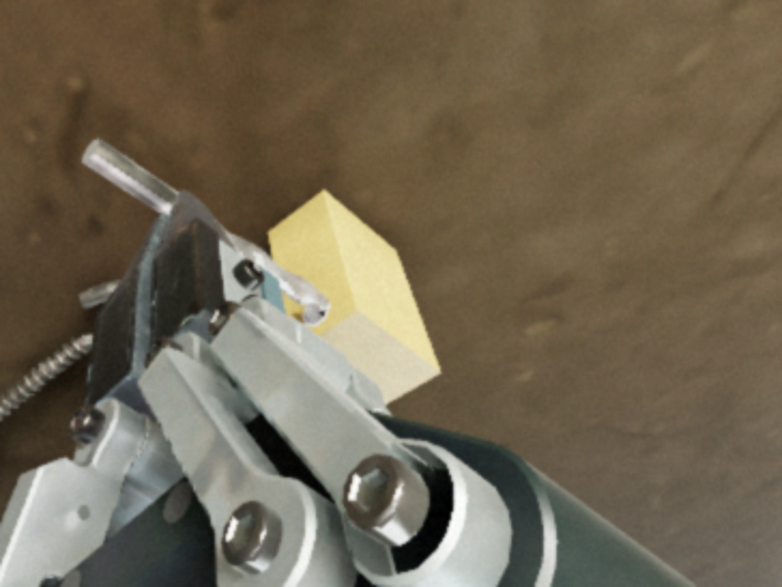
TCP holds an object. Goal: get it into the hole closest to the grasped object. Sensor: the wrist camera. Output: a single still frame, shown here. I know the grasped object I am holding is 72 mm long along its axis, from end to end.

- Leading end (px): (320, 304)
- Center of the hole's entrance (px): (315, 311)
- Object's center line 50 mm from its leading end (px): (170, 204)
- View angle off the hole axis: 50 degrees
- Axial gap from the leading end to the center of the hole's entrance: 1.9 mm
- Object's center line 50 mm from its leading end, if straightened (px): (175, 198)
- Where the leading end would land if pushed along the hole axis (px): (325, 307)

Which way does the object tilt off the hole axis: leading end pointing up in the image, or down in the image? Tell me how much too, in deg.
Up, 2 degrees

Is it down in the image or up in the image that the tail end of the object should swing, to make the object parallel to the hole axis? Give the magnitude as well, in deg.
Up, 2 degrees

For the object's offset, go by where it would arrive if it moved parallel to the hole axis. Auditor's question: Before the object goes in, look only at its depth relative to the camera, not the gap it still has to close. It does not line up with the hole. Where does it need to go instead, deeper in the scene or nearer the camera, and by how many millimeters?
Deeper in the scene, 2.0 mm

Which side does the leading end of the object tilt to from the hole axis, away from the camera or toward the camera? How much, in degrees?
Toward, 1 degree
